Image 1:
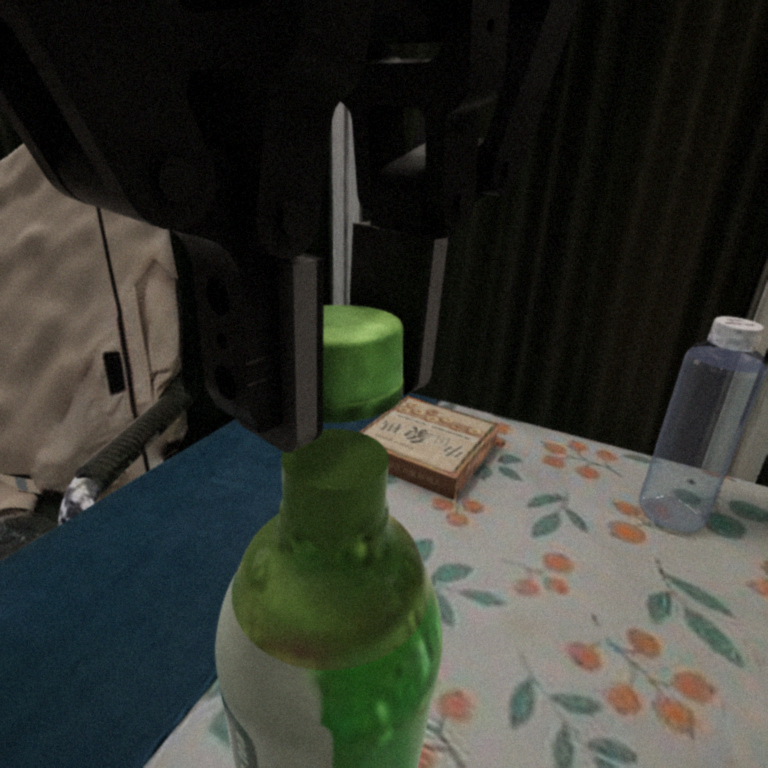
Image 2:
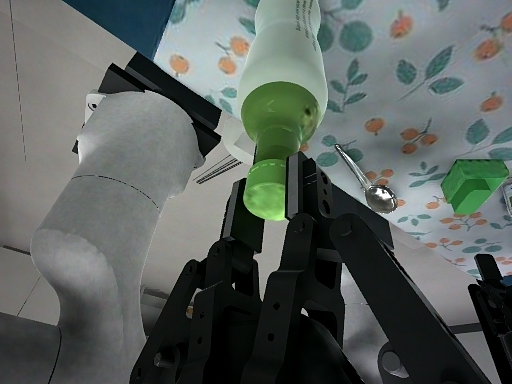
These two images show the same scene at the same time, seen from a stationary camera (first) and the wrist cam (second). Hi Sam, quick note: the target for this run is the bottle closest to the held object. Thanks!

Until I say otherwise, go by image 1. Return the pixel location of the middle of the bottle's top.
(335, 456)
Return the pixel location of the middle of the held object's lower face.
(336, 392)
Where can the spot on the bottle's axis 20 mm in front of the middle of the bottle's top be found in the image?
(337, 379)
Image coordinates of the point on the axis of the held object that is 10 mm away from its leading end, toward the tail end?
(334, 351)
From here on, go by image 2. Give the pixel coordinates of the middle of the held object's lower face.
(275, 179)
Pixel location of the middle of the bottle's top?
(276, 161)
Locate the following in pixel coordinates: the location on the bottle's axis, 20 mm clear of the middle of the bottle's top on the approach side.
(274, 188)
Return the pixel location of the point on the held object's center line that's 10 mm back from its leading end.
(273, 193)
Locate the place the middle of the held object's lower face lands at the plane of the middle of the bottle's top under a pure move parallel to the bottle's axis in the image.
(277, 158)
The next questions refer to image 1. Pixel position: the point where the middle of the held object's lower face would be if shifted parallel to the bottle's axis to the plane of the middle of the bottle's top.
(335, 451)
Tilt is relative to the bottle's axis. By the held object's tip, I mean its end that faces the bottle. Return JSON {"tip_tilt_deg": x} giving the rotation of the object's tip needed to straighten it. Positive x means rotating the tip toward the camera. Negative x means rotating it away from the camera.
{"tip_tilt_deg": -3}
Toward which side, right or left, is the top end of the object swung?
left
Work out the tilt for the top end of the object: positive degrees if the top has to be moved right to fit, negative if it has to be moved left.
+2°
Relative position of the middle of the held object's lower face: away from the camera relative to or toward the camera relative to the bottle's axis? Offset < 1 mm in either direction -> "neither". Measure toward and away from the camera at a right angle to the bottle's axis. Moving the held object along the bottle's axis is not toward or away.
away
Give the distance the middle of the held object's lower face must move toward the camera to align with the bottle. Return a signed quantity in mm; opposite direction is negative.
2
